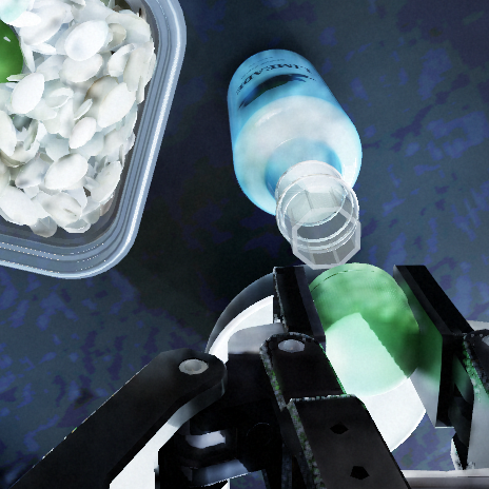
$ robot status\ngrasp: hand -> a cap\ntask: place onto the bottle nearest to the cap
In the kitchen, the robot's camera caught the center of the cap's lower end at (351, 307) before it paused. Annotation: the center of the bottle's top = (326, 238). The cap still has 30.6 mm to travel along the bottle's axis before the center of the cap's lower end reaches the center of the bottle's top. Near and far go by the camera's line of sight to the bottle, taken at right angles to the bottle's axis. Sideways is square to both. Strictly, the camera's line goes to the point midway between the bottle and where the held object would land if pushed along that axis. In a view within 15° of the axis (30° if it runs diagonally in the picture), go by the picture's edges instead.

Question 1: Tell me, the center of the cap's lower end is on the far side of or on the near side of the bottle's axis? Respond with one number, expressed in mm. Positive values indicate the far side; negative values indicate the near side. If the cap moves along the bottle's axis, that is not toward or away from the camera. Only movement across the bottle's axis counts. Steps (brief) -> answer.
Leading end at (351, 307), bottle at (326, 238)
Gap along the axis ≈ 30.6 mm
Pushed straight on, it lands at (330, 249)
Its miss has a component of 11.2 px to the far side
Scale that way ≈ 3.1 px/mm
Offset = 11.2 / 3.1 = 3.6 mm
Answer: 3.6

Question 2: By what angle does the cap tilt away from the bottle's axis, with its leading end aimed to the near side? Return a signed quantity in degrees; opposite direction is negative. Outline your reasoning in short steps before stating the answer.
Leading end at (351, 307)
10 mm back along its center line: (359, 331)
If it were straight, that would be at (359, 330)
The difference has a component of 0.6 px to the far side
At about 3.61 px/mm, that's 0.6 / 3.61 = 0.2 mm
Its rear end leans asin(0.2 / 10) = 1° that way, so its leading end points to the near side
Answer: 1
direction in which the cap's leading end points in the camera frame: [-0.01, -0.40, 0.91]
